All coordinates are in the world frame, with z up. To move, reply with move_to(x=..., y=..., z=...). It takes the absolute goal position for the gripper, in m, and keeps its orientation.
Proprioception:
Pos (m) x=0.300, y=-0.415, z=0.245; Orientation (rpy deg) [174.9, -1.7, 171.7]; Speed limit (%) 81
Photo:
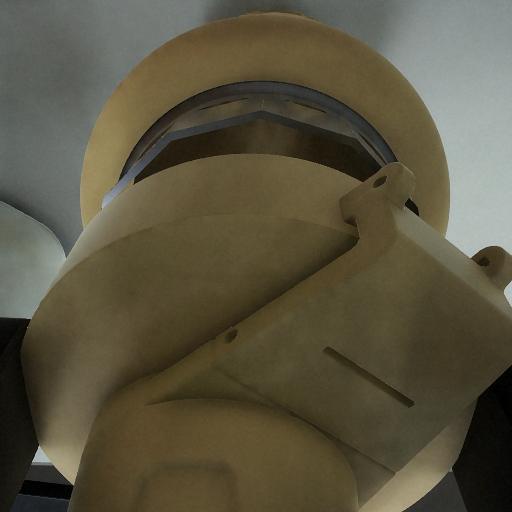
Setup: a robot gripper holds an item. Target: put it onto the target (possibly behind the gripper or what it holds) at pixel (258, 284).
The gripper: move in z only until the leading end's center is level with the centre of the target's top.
move_to(x=0.300, y=-0.415, z=0.239)

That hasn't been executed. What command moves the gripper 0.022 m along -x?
move_to(x=0.278, y=-0.415, z=0.245)
